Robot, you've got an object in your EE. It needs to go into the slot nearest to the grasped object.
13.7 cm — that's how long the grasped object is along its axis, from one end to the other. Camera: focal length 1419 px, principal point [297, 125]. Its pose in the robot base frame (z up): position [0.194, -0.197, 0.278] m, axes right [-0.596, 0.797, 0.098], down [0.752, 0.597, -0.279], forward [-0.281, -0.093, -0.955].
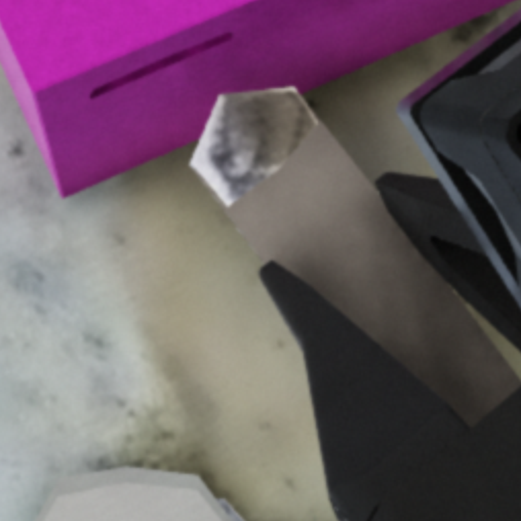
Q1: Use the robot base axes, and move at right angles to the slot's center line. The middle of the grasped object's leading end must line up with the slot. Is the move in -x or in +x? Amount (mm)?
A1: 8.0 mm +x
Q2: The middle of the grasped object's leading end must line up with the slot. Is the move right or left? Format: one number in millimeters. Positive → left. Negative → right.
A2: 6.7
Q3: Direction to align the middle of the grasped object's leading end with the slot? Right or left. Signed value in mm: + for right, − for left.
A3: -6.7
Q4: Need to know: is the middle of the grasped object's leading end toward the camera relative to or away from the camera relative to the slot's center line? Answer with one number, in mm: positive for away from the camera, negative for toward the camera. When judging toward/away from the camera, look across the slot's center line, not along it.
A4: 14.7
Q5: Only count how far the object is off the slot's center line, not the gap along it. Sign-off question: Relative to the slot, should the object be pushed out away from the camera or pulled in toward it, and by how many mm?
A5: In toward the camera, 14.7 mm
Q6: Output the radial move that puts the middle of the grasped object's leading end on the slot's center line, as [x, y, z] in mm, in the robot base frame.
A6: [8.0, -4.1, 13.4]
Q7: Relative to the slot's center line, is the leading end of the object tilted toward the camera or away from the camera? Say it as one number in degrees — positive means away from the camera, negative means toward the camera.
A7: -10
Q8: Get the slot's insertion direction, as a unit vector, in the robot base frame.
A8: [-0.46, -0.89, 0.00]
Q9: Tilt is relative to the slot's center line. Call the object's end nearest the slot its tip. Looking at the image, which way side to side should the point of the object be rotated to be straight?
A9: Right
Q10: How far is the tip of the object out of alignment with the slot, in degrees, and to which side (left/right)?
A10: 12 degrees, left
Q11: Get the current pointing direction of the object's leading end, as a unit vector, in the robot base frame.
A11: [-0.24, -0.96, 0.13]
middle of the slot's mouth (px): [162, 63]
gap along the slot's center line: 5.8 mm
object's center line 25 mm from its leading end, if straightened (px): [277, 215]
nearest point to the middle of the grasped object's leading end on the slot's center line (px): [176, 92]
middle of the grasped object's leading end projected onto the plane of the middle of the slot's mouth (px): [205, 68]
